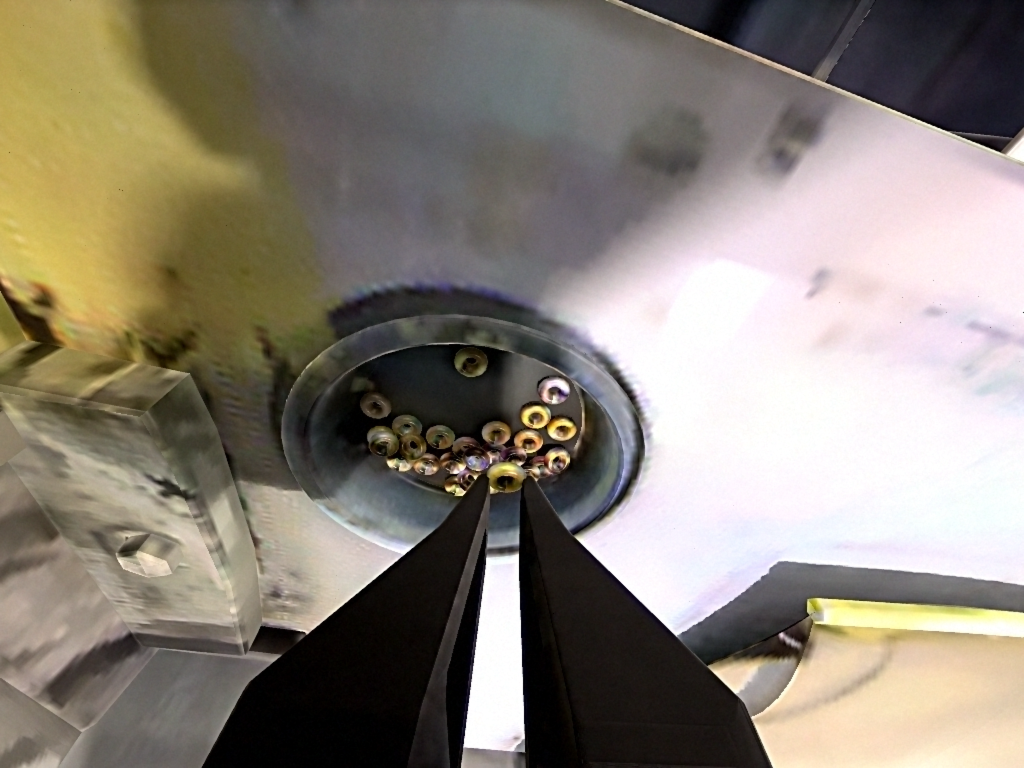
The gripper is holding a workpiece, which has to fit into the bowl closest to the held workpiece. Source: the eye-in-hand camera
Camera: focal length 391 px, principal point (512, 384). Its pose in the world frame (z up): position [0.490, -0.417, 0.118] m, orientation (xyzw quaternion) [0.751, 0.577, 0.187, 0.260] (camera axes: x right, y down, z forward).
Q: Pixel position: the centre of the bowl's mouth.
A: (465, 476)
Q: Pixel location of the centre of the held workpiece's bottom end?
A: (506, 472)
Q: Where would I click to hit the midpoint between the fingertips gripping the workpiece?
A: (505, 490)
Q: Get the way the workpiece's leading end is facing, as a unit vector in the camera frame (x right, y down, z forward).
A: [0.03, -0.66, 0.75]
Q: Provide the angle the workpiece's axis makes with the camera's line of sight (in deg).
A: 53.7
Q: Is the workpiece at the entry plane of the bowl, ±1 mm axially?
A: no
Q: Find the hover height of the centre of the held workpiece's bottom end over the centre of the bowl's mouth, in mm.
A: 12
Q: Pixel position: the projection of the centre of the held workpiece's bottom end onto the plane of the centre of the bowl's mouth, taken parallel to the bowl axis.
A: (507, 442)
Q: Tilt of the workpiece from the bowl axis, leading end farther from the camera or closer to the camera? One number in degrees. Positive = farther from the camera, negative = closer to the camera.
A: -3.7
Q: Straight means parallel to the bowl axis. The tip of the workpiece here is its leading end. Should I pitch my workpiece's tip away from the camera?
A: Yes.
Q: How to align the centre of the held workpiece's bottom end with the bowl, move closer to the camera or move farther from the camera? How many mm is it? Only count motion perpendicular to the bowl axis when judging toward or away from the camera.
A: 18 mm farther
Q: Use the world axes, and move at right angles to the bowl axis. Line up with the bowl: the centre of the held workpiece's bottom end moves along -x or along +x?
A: +x
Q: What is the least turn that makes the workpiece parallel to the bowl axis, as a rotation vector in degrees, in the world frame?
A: [-2, -3, 0]
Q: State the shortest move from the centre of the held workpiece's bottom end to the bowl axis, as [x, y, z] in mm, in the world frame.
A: [12.1, -18.1, 0.0]
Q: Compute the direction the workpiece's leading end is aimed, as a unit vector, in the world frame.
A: [-0.06, 0.03, -1.00]
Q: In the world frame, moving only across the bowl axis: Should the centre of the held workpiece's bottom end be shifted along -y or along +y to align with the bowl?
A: -y
